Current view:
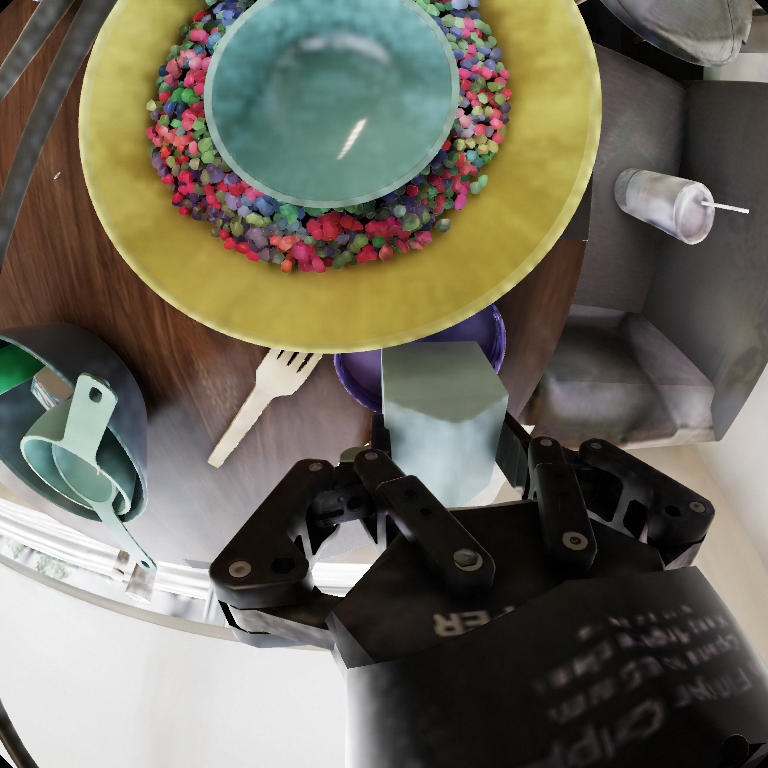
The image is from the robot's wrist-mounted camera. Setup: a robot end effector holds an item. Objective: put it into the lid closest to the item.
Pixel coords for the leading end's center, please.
[427, 384]
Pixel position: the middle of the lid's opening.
[421, 355]
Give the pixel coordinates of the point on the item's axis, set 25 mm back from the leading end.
[434, 409]
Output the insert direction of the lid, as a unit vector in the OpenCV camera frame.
[-0.03, -0.60, 0.80]
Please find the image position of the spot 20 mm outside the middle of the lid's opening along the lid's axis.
[426, 377]
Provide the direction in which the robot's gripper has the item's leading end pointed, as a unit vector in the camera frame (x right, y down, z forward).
[-0.04, -0.49, 0.87]
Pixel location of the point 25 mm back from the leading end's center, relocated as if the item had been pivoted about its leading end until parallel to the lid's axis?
[433, 414]
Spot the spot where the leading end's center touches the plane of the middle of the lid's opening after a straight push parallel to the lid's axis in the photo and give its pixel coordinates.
[426, 379]
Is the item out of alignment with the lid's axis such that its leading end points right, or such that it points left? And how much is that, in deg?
2 deg left
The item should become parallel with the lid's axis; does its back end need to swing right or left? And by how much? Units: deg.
2 deg left
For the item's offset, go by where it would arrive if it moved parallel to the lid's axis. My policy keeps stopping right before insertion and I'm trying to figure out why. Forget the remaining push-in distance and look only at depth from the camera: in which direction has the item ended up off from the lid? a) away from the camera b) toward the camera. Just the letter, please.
a
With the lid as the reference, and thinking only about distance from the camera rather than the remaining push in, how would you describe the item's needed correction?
Closer to the camera
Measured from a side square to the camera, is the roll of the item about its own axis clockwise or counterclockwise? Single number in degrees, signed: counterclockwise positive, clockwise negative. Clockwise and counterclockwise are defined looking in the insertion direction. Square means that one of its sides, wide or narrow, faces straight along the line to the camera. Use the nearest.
-16
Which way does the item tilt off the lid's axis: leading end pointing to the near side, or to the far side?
far side
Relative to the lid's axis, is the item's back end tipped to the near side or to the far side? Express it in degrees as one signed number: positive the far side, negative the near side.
-7
